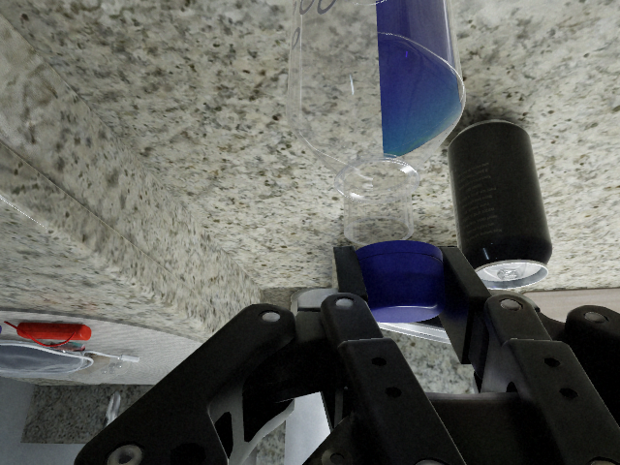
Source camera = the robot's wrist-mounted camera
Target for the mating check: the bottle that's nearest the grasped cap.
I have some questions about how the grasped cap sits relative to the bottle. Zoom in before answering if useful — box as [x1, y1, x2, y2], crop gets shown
[300, 140, 500, 340]
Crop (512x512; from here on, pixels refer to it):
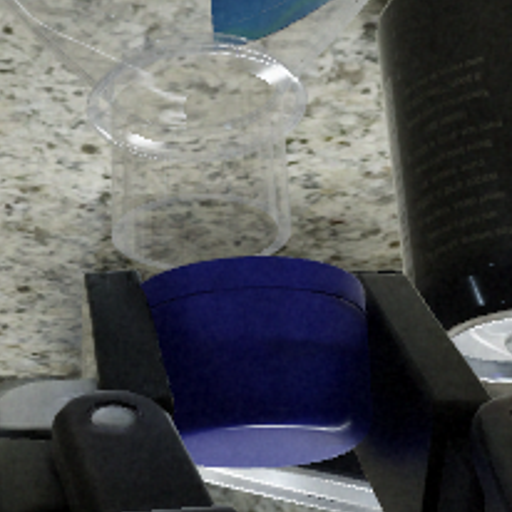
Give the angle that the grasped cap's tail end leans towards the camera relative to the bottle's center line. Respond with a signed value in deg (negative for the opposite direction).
-3
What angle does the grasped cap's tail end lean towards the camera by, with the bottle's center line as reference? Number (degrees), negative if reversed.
-3
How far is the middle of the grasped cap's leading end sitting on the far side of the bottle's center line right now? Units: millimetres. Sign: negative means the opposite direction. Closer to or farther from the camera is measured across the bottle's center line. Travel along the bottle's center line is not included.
-9.8
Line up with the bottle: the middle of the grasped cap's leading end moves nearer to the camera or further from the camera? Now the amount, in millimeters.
9.8 mm further
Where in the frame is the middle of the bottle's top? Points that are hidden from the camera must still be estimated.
[200, 234]
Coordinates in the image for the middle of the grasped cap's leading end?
[244, 297]
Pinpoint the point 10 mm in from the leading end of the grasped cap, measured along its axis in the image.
[249, 371]
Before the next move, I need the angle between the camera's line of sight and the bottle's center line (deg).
64
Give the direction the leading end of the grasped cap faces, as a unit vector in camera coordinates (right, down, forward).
[0.01, -0.92, 0.38]
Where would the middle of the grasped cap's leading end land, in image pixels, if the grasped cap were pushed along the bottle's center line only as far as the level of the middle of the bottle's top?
[238, 200]
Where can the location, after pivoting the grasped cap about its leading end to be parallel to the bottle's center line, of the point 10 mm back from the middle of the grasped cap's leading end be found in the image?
[248, 370]
